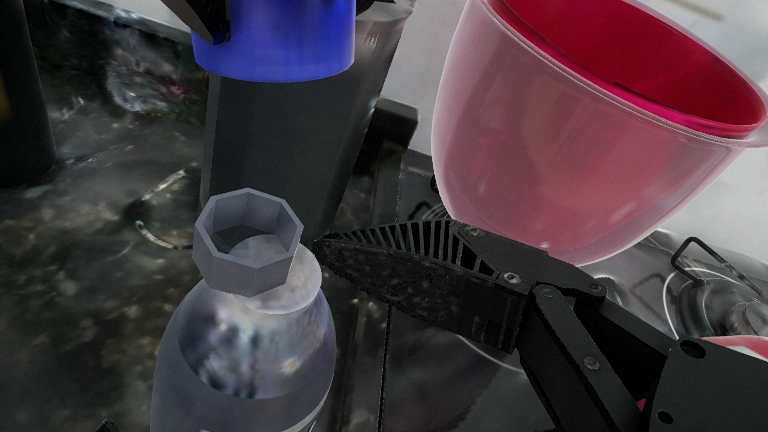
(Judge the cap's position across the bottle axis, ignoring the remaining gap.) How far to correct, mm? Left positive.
-1.5 mm
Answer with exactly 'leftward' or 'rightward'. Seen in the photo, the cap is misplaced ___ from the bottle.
leftward
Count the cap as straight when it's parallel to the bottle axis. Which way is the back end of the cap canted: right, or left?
It's canted left.
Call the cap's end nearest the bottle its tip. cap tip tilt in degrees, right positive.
14
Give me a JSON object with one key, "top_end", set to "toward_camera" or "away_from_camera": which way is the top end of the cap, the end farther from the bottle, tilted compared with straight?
{"top_end": "away_from_camera"}
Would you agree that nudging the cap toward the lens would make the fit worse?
No
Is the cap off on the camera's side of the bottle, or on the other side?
the other side
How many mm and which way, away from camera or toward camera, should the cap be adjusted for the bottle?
9.9 mm toward the camera.
